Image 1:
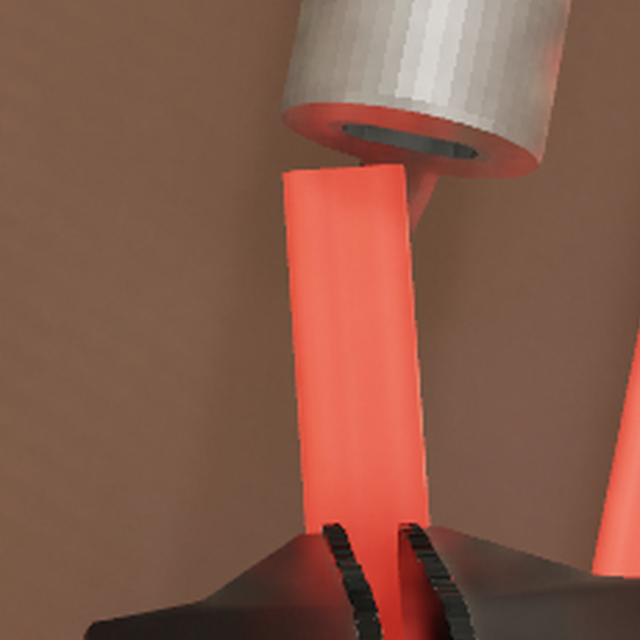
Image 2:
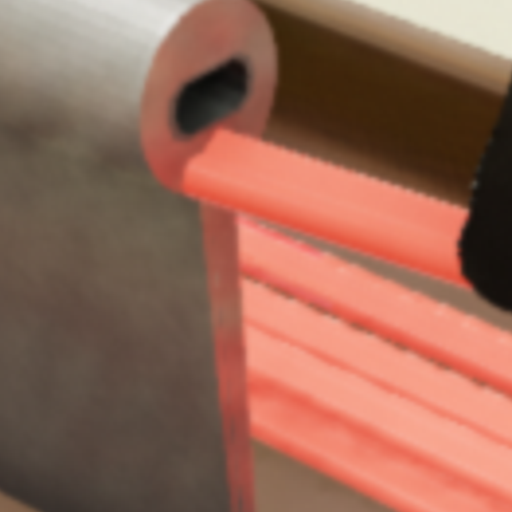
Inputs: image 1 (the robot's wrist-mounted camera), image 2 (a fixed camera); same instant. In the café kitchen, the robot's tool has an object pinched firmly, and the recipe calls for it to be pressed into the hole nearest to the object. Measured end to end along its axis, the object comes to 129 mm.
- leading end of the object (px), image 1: (343, 169)
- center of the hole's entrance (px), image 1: (409, 141)
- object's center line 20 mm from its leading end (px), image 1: (369, 547)
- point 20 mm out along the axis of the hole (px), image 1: (338, 512)
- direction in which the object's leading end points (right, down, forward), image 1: [-0.07, -0.97, 0.22]
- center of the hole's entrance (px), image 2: (212, 96)
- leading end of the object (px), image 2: (203, 161)
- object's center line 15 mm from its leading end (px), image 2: (411, 230)
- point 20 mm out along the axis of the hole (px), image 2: (459, 195)
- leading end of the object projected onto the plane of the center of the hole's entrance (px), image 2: (185, 153)
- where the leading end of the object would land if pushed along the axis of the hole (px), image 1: (349, 141)

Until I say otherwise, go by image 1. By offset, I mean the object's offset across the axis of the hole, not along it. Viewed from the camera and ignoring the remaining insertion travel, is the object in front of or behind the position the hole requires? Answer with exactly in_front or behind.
behind

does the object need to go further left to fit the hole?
no

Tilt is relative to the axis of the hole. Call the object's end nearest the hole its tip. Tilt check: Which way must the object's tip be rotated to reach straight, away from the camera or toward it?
The tip must be rotated 8° away from the camera.

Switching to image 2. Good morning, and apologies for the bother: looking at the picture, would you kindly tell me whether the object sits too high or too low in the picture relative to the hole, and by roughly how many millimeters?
Too low, by 4.3 mm
